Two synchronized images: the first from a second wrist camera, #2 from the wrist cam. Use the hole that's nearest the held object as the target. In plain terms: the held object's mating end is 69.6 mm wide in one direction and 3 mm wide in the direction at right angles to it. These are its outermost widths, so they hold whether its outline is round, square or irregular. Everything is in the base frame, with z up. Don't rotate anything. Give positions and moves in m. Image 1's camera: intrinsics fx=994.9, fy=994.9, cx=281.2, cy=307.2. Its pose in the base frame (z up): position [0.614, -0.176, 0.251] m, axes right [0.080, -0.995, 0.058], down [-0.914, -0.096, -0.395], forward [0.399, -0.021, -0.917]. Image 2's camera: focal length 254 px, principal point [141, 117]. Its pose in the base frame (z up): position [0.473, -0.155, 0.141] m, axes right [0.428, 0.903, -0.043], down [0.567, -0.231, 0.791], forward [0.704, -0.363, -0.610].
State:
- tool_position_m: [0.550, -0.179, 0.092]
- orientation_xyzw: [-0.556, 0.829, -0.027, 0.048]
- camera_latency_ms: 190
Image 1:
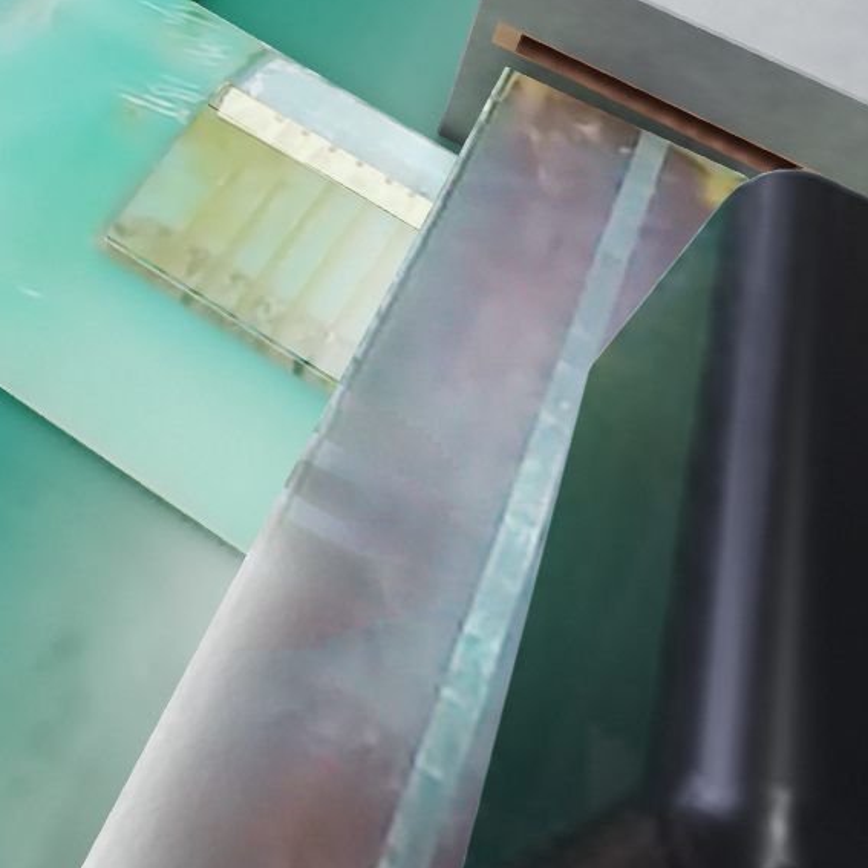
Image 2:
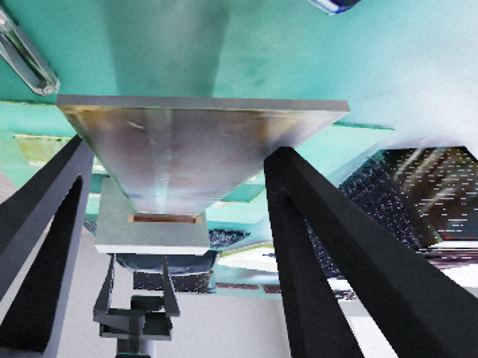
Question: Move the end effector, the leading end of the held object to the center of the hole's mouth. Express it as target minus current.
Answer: [0.002, -0.003, 0.007]

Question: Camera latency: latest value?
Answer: 190 ms
